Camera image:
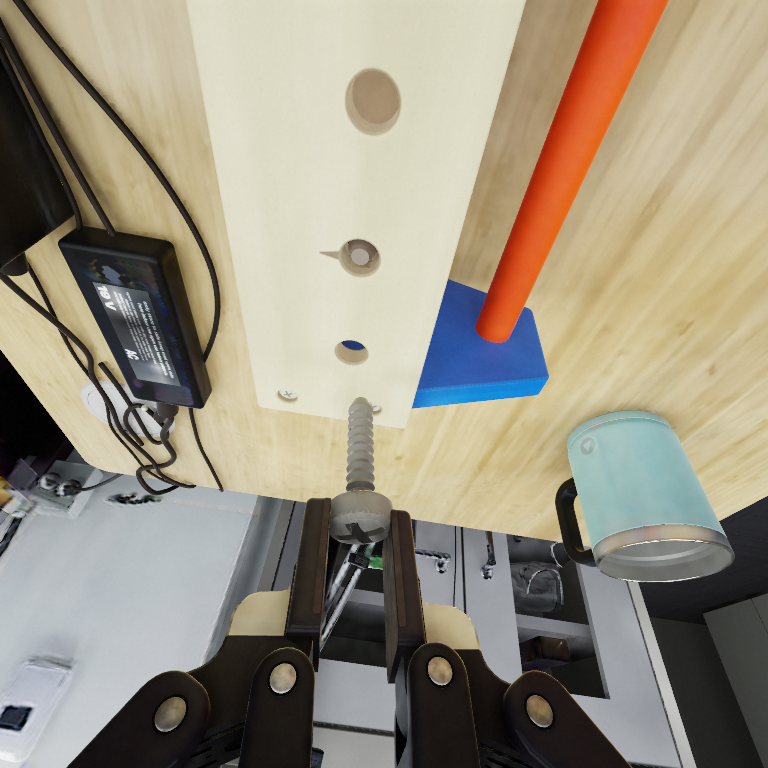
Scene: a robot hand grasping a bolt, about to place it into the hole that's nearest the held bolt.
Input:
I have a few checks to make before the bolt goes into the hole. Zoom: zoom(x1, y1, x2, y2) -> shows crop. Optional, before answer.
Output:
zoom(310, 280, 520, 490)
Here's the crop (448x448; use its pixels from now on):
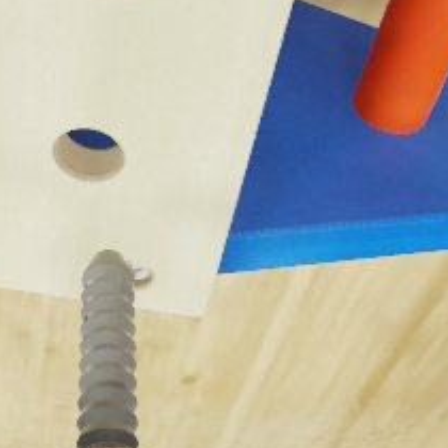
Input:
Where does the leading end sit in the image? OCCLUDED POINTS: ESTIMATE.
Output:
[108, 260]
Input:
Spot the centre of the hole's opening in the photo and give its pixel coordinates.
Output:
[88, 156]
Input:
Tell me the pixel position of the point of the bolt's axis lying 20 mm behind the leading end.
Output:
[107, 355]
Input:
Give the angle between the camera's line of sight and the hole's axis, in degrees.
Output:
44
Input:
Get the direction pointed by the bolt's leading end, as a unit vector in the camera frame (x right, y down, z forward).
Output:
[-0.04, -0.72, 0.69]
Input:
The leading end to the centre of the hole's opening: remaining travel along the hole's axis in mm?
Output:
16 mm
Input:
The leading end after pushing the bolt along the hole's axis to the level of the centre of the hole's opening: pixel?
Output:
[119, 197]
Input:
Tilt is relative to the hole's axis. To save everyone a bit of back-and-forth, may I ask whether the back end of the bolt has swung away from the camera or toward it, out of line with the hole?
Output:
Toward
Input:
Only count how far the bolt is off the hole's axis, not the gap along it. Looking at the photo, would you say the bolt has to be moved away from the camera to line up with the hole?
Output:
No
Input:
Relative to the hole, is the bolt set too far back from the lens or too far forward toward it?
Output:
Too far back from the lens, 9 mm.
